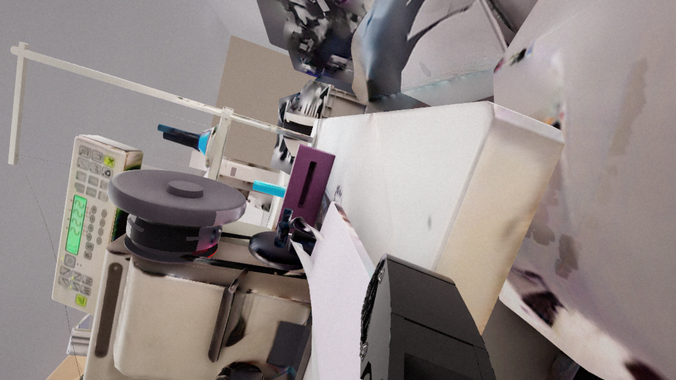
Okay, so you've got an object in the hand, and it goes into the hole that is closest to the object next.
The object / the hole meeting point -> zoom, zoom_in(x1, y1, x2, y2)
zoom_in(170, 90, 460, 380)
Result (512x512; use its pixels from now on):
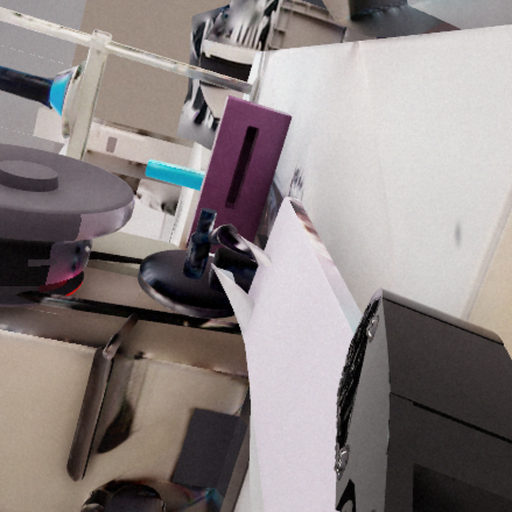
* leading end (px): (269, 256)
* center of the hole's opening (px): (241, 168)
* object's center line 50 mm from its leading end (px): (281, 301)
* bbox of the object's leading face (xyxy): [241, 196, 298, 312]
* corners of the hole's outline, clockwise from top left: (248, 125), (260, 128), (235, 210), (224, 207)

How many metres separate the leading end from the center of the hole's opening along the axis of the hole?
Can't tell exactly when looking along the axis: probably 0.1400 to 0.1870 m. A side view would settle it.
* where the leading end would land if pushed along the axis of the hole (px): (247, 180)
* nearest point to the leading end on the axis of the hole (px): (260, 238)

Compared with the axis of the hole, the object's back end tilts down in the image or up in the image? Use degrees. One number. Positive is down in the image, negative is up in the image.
2

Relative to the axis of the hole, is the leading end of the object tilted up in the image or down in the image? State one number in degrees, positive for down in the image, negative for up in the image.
-2

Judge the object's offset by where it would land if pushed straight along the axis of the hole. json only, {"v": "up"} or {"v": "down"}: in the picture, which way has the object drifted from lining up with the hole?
{"v": "down"}

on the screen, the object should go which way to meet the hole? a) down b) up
b

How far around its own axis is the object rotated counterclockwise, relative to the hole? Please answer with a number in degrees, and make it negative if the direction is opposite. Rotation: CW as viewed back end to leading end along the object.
-2
